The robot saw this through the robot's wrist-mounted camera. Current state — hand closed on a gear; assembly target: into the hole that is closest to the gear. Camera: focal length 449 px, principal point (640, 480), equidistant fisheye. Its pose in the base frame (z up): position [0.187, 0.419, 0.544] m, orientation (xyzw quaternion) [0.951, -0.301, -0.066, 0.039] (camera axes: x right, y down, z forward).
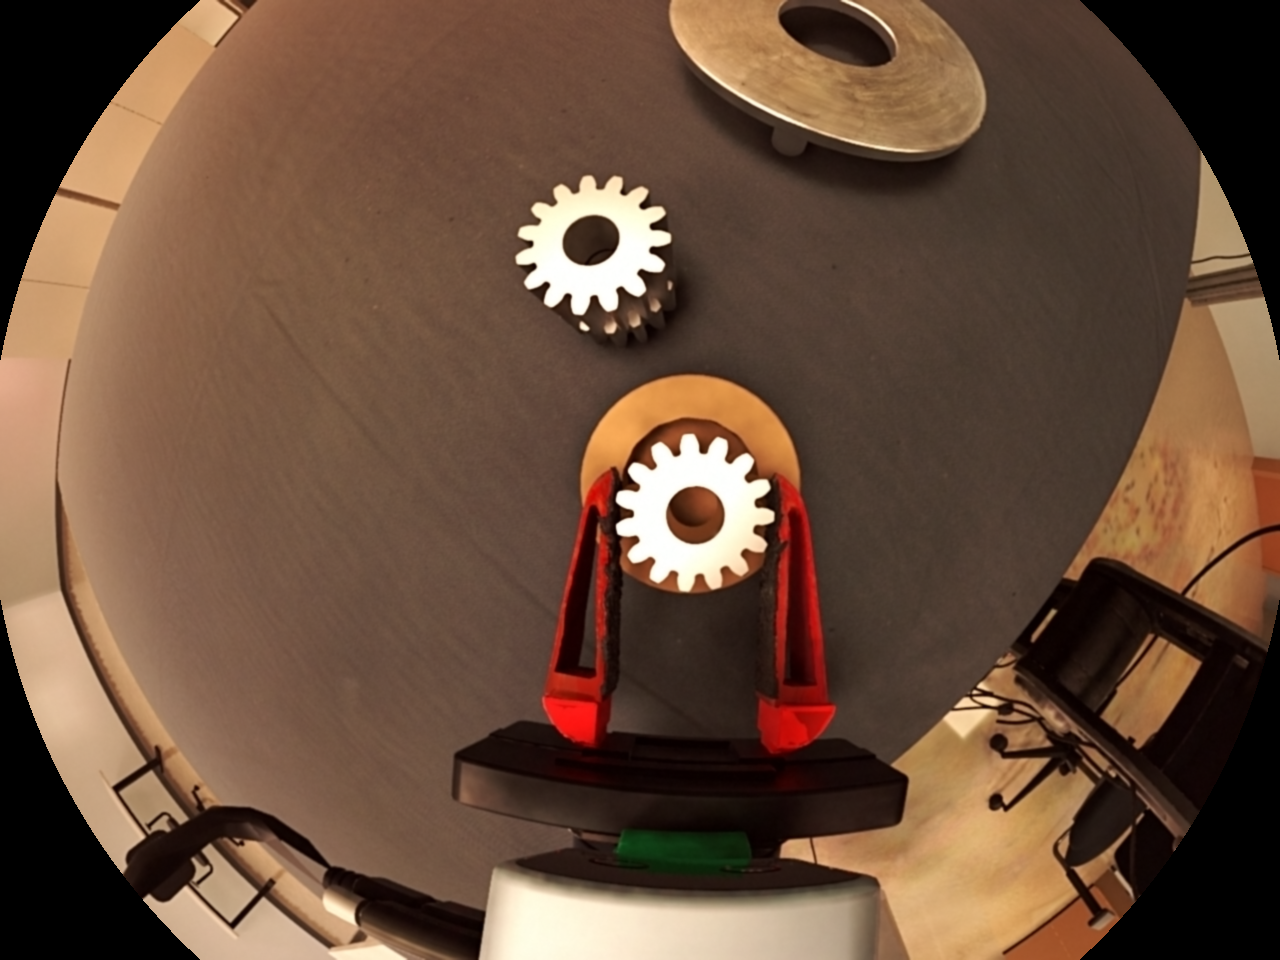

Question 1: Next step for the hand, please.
Tilt the gear's rear end 2 degrees down in the image, pivoting on its leading end. Move the gear 4.5 mm up in the image. Then push it straight in.

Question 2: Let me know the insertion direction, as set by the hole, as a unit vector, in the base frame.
[0.00, 0.00, -1.00]

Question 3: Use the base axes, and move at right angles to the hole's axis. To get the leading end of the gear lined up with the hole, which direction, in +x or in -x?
+x

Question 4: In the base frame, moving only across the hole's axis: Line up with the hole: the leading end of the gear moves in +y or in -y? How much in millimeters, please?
+y, 4.1 mm

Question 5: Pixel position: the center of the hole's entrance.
(690, 487)

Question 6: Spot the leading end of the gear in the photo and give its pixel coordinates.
(693, 503)

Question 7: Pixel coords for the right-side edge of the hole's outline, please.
(760, 488)

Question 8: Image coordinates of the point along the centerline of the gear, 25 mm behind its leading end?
(695, 515)

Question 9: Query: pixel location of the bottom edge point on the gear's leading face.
(691, 568)

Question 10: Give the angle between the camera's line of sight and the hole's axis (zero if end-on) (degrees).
8 degrees

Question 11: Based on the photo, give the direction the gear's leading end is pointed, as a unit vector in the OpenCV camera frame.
[0.10, -0.08, 0.99]

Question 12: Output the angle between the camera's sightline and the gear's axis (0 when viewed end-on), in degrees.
7 degrees

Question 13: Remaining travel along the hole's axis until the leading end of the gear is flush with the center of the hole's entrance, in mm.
Hard to tell when looking along the axis: about 0 to 8 mm. A look from the side would help.

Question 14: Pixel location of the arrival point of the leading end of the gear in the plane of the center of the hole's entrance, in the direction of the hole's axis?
(693, 501)

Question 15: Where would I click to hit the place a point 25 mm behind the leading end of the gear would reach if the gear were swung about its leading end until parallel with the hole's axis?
(694, 518)

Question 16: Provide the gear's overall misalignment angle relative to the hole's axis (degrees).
2 degrees
